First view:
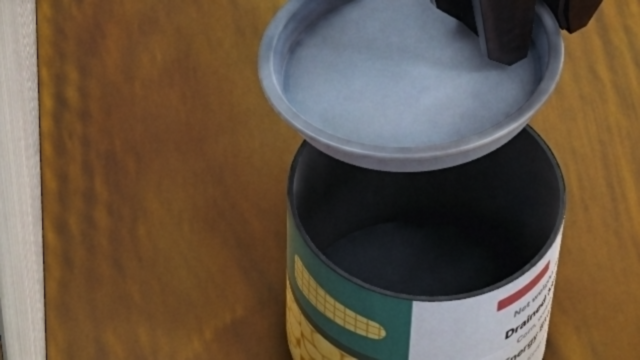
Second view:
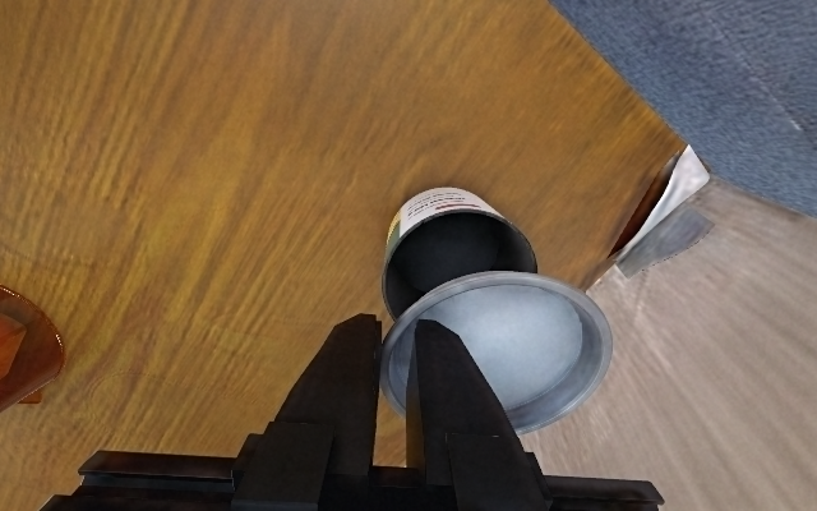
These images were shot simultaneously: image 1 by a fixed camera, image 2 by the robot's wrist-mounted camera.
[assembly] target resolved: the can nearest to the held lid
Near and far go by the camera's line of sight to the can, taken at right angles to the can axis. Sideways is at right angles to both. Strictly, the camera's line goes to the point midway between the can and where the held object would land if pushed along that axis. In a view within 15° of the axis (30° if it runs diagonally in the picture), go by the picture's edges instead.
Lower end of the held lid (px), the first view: [411, 79]
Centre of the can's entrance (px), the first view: [426, 190]
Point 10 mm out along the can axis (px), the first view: [428, 162]
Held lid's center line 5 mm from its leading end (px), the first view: [410, 62]
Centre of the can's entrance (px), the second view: [459, 285]
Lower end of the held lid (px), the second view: [486, 350]
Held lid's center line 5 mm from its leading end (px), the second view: [490, 363]
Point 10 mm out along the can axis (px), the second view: [464, 297]
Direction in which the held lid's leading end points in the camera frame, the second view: [-0.02, -0.48, 0.88]
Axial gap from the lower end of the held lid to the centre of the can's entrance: 36 mm
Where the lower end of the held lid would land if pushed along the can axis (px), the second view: [464, 295]
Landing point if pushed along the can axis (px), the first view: [404, 183]
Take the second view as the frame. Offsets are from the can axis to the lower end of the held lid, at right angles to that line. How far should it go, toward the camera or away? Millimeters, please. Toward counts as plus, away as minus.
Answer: +5 mm
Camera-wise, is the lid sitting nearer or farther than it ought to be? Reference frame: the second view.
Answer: farther
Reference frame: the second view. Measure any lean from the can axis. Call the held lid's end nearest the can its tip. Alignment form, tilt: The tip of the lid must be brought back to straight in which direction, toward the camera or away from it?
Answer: The tip must be brought back 7° away from the camera.
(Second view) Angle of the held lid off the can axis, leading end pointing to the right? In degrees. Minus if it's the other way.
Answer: 3
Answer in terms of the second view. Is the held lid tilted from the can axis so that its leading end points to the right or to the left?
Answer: Right
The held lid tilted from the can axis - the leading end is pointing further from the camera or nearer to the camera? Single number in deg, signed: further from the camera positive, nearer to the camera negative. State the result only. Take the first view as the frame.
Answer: -5
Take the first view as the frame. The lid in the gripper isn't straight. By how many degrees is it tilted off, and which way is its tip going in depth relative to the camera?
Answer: 5°, tip toward the camera
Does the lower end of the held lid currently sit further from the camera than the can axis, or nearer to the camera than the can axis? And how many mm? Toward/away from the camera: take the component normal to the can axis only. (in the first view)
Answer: Further, 2 mm
